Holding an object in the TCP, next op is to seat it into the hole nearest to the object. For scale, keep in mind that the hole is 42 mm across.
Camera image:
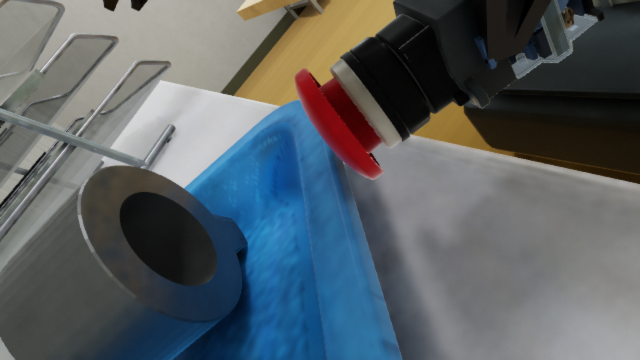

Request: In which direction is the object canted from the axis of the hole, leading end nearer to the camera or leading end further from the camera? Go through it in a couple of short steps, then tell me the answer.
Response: If it were straight, the object would be seen about 81° from end-on
It's seen about 84° from end-on
Its rear end leans 84 - 81 = 3° further from the camera, so its leading end points nearer to the camera
So: Nearer
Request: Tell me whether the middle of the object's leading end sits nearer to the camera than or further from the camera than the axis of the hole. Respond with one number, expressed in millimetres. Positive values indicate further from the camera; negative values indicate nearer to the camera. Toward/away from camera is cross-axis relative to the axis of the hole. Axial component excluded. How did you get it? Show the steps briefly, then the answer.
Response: Leading end at [323, 136], hole at [172, 236]
Gap along the axis ≈ 68.3 mm
Pushed straight in, it lands at [175, 269]
Its miss has a component of 20.9 px nearer to the camera
Scale that way ≈ 1.72 px/mm
Offset = 20.9 / 1.72 = 12.2 mm
So: -12.2
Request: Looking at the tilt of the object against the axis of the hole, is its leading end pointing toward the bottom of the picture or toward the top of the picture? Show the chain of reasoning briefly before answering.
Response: Leading end at [323, 136]
50 mm back along its center line: [465, 27]
If it were straight, that would be at [459, 15]
The difference has a component of 13.2 px toward the bottom of the picture
At about 3.63 px/mm, that's 13.2 / 3.63 = 3.6 mm
Its rear end leans asin(3.6 / 50) = 4° that way, so its leading end points toward the top of the picture
So: Up
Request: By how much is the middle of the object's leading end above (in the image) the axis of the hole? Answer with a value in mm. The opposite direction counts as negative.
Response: -9.0
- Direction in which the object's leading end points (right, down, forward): [-0.79, 0.59, 0.17]
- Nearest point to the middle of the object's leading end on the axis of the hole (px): [309, 111]
